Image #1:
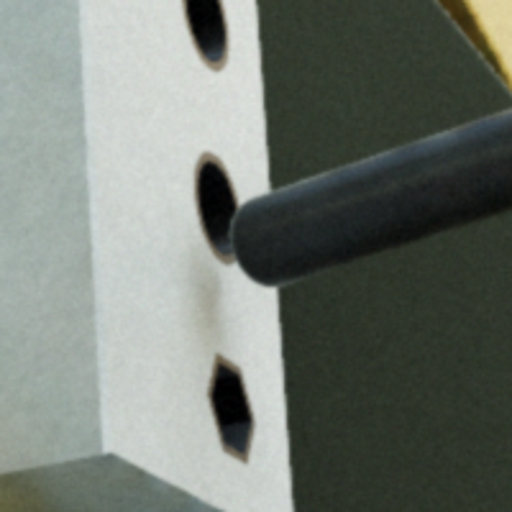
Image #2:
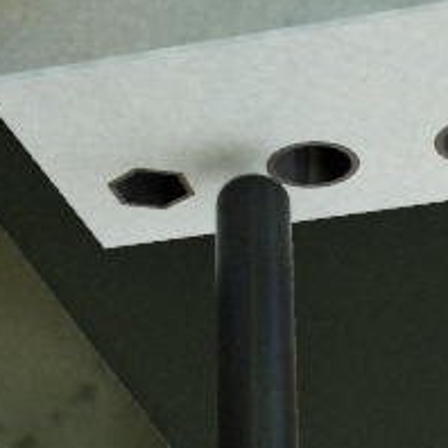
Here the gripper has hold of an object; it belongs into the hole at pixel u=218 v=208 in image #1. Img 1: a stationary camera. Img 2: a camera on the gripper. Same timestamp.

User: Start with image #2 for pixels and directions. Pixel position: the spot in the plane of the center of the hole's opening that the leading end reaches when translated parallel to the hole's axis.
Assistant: [252, 156]
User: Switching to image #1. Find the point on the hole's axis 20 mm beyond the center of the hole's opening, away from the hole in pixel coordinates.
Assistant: [386, 171]
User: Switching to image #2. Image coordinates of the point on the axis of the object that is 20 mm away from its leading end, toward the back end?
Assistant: [254, 312]
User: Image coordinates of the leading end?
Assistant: [253, 188]
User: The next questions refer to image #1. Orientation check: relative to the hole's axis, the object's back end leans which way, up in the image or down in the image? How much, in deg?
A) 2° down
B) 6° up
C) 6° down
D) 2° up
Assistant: B
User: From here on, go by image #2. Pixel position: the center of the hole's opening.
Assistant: [312, 165]
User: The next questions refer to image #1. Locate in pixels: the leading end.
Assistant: [245, 249]
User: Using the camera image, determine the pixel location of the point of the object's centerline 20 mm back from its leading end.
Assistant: [402, 196]
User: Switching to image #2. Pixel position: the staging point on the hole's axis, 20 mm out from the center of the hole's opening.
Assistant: [317, 299]
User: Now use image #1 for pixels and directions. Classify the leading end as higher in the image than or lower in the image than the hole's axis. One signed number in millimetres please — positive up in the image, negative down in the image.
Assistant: -5.0
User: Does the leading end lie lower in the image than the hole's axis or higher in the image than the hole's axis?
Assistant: lower
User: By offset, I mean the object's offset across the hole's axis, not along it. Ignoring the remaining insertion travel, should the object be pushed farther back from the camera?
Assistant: Yes.
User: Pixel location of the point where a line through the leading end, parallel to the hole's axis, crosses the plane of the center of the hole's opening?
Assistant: [204, 258]
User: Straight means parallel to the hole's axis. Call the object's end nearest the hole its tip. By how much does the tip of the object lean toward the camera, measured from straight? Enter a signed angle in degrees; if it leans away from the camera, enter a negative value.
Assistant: -8°
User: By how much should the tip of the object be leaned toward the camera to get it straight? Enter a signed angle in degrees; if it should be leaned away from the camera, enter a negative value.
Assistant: 8°
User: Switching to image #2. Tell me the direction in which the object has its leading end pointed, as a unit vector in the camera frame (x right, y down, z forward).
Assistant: [-0.02, -0.84, 0.54]
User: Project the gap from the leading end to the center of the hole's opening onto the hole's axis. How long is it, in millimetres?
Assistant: 4.9 mm
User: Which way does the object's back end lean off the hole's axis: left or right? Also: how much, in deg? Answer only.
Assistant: 0°
